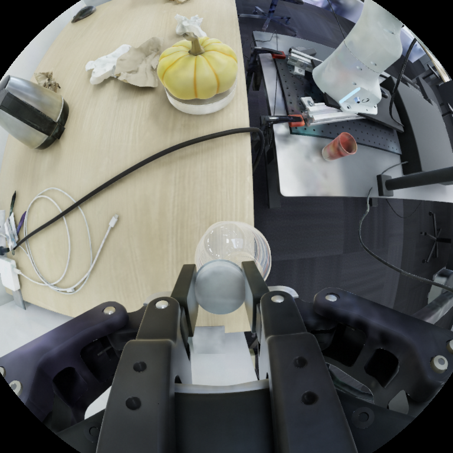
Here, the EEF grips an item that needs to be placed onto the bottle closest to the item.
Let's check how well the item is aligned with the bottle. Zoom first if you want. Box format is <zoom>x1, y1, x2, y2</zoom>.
<zoom>150, 210, 300, 360</zoom>
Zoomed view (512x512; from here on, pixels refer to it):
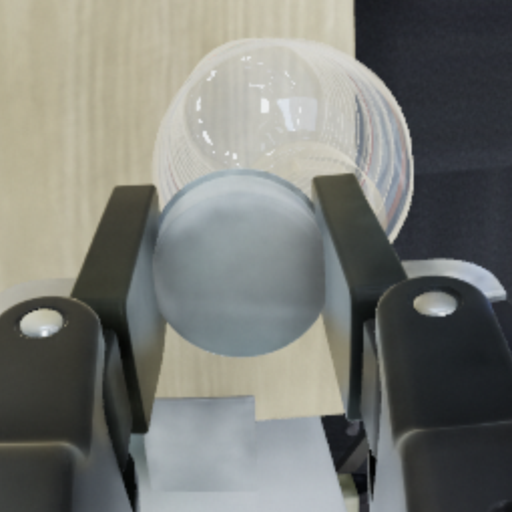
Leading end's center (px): (240, 253)
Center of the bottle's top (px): (314, 229)
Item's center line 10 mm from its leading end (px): (241, 276)
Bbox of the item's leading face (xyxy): [151, 167, 328, 331]
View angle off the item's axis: 20 degrees
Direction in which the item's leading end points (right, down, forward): [-0.05, -0.05, 1.00]
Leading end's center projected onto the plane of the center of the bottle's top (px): (239, 248)
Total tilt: 1 degree
